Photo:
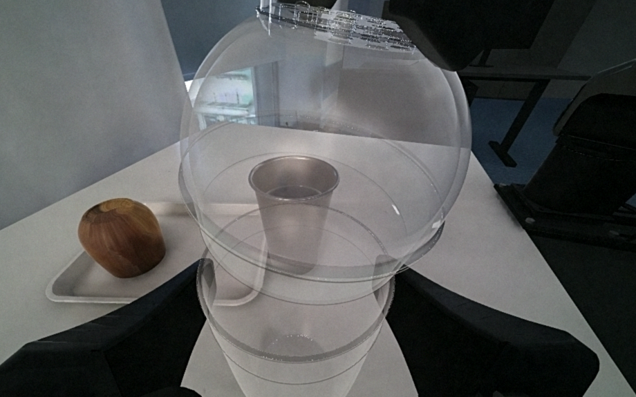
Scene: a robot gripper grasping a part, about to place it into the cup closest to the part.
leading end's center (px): (305, 206)
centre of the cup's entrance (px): (295, 256)
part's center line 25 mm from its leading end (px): (318, 151)
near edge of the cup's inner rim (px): (291, 356)
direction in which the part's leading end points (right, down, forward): [-0.13, 0.70, 0.70]
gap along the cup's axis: 25.3 mm
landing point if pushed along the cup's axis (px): (303, 249)
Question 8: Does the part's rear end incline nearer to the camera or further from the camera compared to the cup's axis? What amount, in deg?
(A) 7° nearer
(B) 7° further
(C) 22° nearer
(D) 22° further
A
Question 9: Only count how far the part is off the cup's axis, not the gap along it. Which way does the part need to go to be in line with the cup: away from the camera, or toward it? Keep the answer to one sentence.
It needs to go toward the camera.
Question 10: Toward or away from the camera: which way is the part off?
Away from the camera
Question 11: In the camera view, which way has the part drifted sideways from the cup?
To the right
